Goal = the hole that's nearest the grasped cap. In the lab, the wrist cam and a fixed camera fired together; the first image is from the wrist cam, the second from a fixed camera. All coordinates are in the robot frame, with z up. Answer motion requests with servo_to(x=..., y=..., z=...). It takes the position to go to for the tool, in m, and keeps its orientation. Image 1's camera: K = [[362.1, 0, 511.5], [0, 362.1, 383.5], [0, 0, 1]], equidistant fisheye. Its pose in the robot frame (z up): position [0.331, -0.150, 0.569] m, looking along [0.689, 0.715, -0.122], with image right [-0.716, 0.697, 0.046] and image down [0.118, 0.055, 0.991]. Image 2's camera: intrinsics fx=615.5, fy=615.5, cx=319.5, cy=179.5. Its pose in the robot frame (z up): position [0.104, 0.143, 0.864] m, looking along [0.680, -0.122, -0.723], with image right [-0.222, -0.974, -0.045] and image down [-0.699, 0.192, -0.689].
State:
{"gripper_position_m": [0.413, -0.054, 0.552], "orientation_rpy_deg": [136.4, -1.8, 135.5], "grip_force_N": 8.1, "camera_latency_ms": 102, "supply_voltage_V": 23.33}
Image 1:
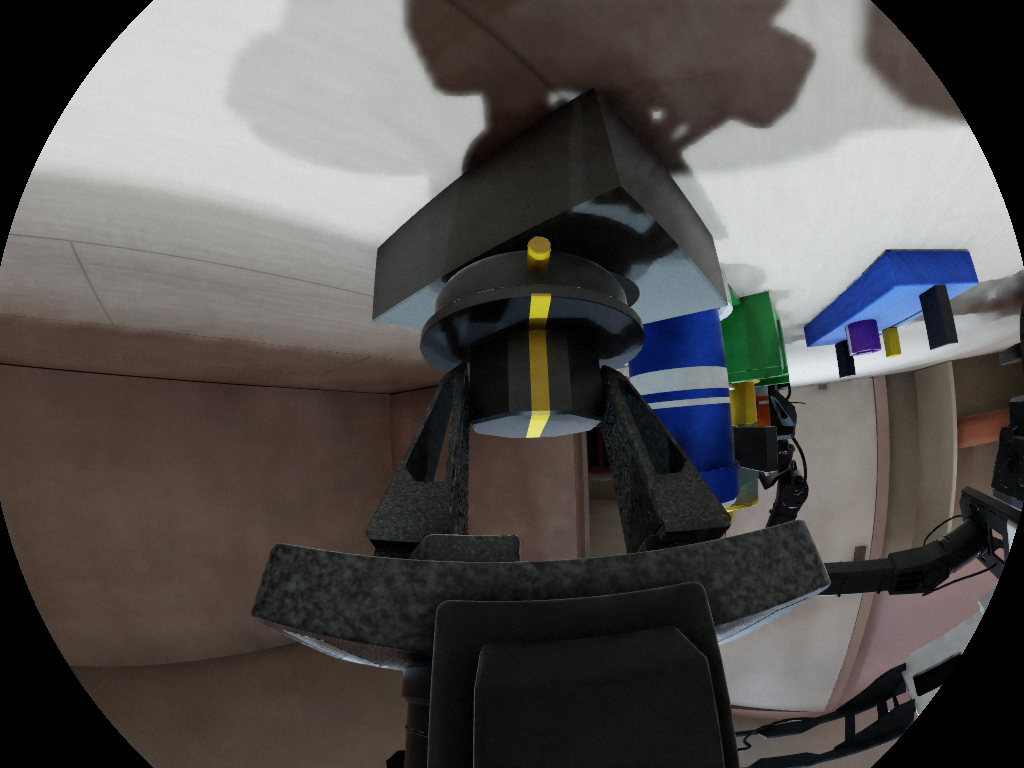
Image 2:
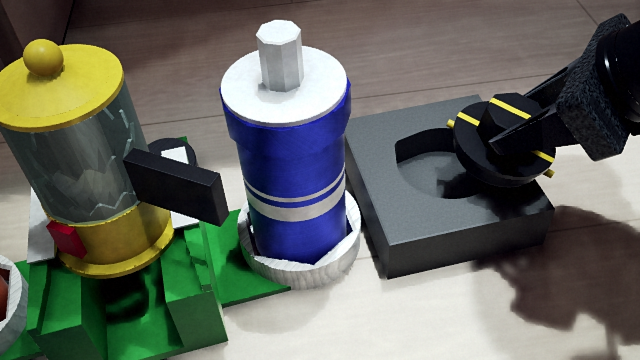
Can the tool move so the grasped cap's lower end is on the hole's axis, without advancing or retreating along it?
servo_to(x=0.427, y=-0.020, z=0.552)

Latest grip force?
8.1 N
